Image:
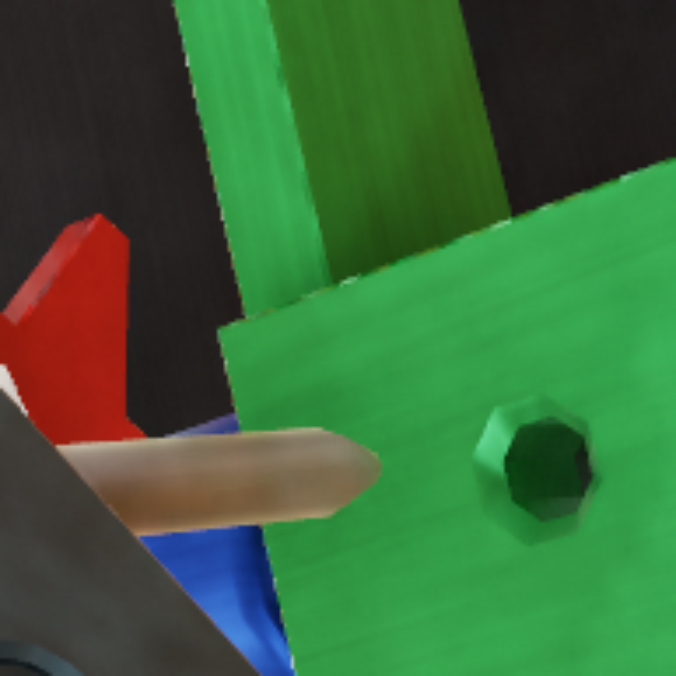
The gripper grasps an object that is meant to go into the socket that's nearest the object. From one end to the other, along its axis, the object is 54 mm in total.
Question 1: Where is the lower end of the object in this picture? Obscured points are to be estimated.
(370,467)
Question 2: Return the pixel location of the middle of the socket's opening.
(535,469)
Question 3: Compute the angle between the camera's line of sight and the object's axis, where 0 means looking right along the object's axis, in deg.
36 degrees
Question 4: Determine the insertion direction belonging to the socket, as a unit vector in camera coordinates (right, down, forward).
[0.67, 0.01, 0.75]
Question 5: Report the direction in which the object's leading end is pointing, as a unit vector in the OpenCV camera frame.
[0.67, -0.01, 0.75]
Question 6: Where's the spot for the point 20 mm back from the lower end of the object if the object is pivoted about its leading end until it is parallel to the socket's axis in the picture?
(116,481)
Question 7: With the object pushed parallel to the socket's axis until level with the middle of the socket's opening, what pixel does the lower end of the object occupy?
(536,458)
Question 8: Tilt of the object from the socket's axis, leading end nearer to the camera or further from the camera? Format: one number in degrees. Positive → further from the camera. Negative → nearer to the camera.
0
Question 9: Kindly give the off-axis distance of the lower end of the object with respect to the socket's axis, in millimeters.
0.6 mm
